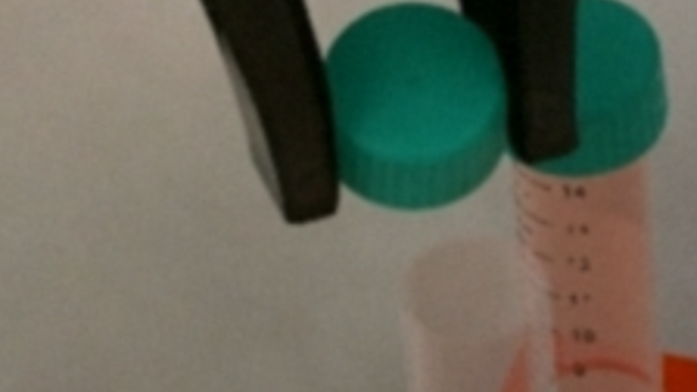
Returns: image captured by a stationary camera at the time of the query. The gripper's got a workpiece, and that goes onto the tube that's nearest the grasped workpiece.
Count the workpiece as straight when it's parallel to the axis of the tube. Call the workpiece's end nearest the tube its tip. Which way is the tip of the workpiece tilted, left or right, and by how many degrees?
Left, 3.7 degrees
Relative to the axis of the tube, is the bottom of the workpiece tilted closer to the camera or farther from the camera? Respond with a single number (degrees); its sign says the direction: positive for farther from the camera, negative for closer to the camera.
16.3
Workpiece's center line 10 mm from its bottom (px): (413, 82)
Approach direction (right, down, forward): [0.10, 0.73, 0.68]
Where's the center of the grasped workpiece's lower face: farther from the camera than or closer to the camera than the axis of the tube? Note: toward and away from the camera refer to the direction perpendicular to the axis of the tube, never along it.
Farther
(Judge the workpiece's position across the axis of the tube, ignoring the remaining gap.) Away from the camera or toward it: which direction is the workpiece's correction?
Toward the camera.
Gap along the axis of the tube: 25 mm
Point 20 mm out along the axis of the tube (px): (462, 165)
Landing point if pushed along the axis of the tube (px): (426, 278)
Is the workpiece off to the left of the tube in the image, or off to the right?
It's off to the left.
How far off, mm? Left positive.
5 mm
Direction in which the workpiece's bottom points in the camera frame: [0.03, 0.51, 0.86]
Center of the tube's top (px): (472, 288)
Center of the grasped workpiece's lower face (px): (411, 125)
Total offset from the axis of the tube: 6 mm
